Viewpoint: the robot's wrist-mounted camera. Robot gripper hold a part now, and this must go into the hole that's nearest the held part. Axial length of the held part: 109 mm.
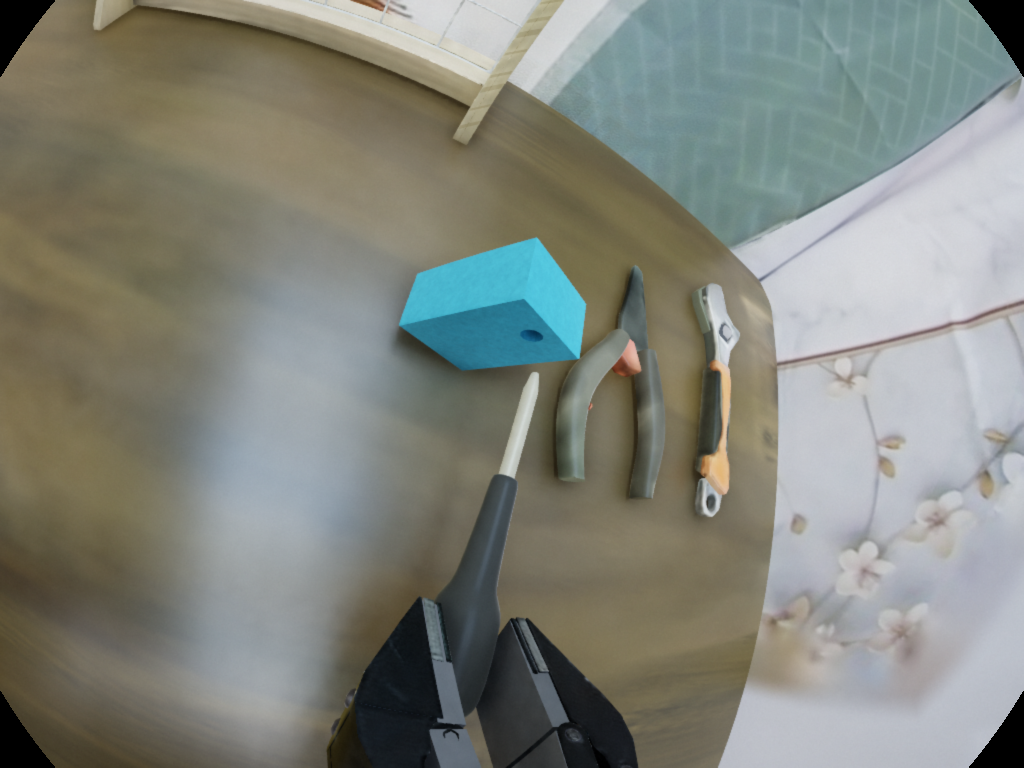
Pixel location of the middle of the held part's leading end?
(535, 373)
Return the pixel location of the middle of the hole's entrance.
(531, 335)
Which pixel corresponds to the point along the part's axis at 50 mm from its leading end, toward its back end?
(491, 529)
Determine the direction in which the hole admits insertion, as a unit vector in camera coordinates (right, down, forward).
[0.19, -0.91, 0.37]
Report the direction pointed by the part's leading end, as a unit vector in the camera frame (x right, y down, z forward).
[0.27, -0.88, 0.39]
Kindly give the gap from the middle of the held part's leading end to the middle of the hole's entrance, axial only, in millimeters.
24.4 mm
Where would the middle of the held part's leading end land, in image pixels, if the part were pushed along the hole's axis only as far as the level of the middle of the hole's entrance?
(546, 309)
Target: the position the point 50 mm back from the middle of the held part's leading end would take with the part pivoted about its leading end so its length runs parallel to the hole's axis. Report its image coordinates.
(505, 532)
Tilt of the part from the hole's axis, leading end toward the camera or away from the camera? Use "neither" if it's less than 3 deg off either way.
neither
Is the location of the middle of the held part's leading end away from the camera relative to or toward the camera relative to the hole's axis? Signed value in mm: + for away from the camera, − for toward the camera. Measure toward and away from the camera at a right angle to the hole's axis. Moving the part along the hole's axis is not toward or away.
-20.4
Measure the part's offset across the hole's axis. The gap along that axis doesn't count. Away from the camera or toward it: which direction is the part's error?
Toward the camera.
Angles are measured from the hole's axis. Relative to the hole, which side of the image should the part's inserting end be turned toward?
Left
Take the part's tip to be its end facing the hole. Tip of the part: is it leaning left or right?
Right.
